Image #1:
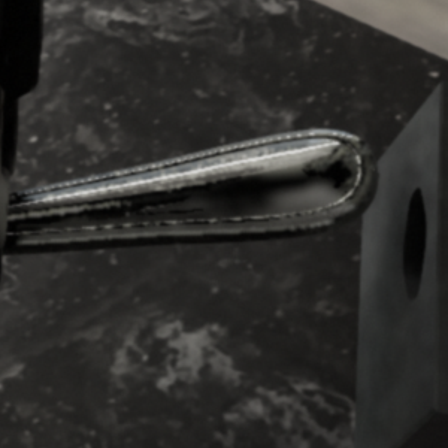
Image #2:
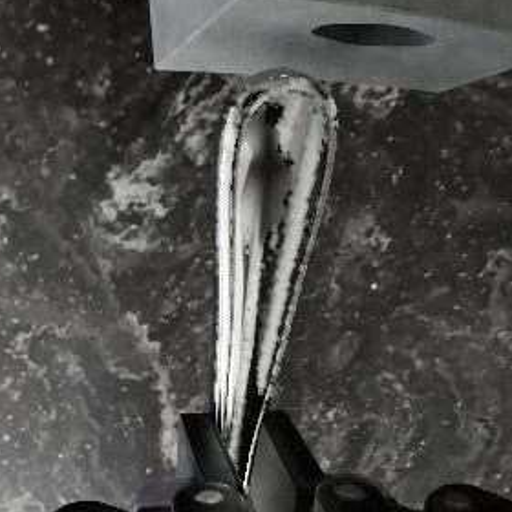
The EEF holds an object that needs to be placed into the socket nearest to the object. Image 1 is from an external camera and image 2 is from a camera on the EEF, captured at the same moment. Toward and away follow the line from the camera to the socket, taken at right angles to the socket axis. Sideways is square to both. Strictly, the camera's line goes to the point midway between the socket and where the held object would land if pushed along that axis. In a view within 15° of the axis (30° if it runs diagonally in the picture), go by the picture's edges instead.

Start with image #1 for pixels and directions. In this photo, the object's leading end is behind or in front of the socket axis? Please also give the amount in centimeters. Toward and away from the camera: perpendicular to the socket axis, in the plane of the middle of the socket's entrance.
1.10 cm behind

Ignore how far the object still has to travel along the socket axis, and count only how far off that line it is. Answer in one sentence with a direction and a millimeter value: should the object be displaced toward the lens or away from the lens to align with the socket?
It should be displaced 11.0 mm toward the lens.

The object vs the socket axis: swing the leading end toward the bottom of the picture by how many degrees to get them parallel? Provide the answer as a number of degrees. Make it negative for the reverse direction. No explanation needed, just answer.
19

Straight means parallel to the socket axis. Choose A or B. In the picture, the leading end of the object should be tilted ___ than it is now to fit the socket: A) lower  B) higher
A

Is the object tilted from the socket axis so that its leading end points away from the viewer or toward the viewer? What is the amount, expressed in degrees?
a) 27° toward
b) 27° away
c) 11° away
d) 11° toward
a

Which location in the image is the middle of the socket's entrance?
(414, 244)

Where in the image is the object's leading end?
(377, 172)

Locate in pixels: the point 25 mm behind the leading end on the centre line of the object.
(250, 190)

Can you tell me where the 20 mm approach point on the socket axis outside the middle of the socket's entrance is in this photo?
(312, 224)

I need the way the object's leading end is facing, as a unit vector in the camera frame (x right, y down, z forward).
[0.97, -0.14, -0.21]

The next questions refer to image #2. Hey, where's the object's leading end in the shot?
(285, 69)

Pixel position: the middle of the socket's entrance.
(375, 35)

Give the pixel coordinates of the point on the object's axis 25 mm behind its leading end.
(270, 206)

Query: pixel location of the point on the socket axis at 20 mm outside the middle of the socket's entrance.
(387, 152)

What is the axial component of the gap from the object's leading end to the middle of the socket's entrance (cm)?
0.64

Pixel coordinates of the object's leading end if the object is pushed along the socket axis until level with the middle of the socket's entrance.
(281, 32)

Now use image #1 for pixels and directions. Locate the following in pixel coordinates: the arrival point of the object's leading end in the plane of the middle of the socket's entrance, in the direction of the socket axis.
(409, 178)

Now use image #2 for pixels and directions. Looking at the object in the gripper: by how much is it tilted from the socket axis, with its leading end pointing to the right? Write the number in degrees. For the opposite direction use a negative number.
12

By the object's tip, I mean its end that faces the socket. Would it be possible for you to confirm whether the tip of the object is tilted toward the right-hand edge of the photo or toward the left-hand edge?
It is tilted toward the right-hand edge.
